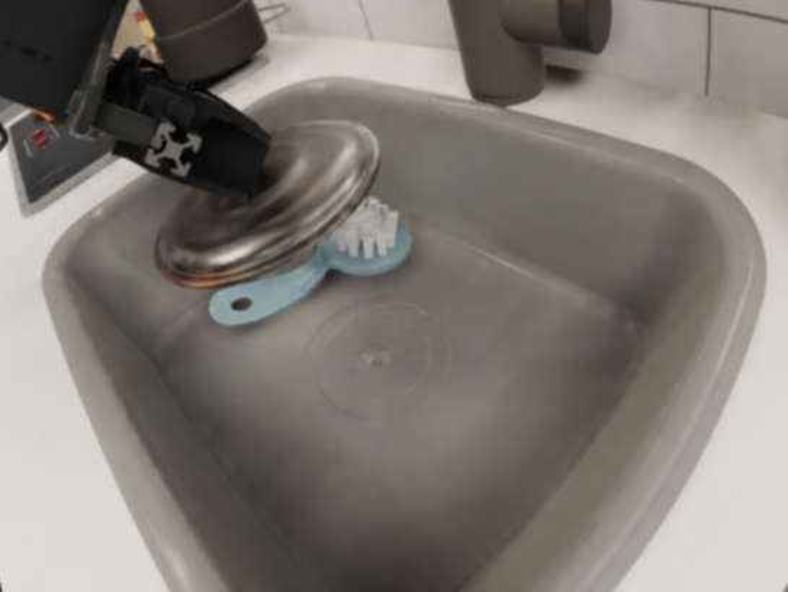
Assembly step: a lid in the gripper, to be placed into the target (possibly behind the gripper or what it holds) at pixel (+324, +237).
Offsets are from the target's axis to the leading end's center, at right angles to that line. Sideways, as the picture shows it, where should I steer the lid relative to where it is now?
Further right

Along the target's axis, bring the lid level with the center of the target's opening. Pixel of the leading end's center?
(268, 208)

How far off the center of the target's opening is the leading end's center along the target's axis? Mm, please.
6 mm

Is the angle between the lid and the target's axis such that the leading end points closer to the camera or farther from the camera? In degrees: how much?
5.0° closer

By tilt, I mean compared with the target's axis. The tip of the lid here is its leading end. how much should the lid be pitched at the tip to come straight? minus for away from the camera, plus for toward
-5.0°

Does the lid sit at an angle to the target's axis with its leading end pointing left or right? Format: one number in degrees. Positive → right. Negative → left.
6.0

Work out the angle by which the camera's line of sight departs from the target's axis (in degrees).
50.6

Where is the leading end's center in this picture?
(262, 195)

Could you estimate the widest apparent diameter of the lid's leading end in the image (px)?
254

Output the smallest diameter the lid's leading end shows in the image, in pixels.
118

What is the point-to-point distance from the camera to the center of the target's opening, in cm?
15.6 cm

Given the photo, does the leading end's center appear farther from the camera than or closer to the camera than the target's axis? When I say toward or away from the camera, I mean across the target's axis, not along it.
farther

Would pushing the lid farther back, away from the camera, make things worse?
Yes

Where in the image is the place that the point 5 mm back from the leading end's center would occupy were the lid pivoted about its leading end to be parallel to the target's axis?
(257, 184)
